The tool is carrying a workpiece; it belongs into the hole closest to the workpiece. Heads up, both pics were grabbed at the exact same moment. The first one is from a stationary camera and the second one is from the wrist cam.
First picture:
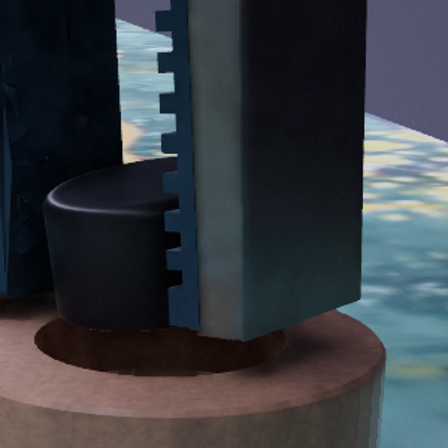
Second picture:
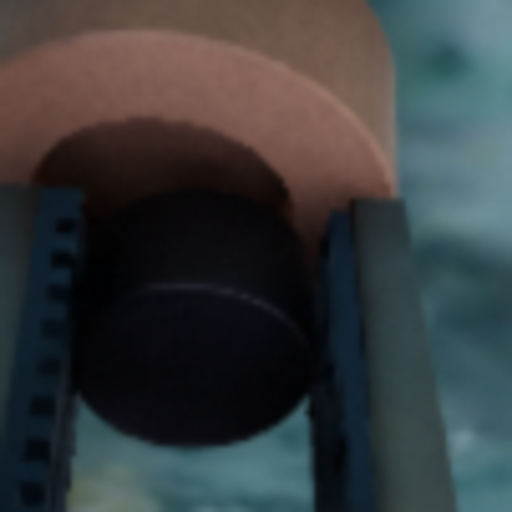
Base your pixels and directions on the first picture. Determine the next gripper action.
Swing the workpiece's back end 8.6 degrees to the right and 3.1 degrees away from the viewer, pivoting on its leading end. Move the workpiece 0.007 m toward the viewer. Then guide it straight in.
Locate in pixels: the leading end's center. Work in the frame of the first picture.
(164,294)
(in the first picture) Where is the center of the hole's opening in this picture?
(160,337)
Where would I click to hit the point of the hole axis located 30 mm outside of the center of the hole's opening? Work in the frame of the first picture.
(163,69)
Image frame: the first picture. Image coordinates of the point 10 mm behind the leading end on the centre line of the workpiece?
(153,213)
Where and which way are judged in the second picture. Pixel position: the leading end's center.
(196,276)
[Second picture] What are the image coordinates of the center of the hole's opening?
(161,214)
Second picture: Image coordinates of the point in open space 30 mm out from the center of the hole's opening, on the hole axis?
(119,465)
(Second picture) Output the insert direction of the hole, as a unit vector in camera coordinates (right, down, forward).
[0.06, -0.67, 0.74]
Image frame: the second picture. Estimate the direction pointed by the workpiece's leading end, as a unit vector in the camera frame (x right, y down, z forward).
[-0.03, -0.57, 0.82]
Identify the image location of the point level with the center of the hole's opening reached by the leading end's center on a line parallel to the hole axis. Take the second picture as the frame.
(199,253)
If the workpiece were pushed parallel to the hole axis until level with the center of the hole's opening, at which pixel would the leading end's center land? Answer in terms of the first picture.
(164,319)
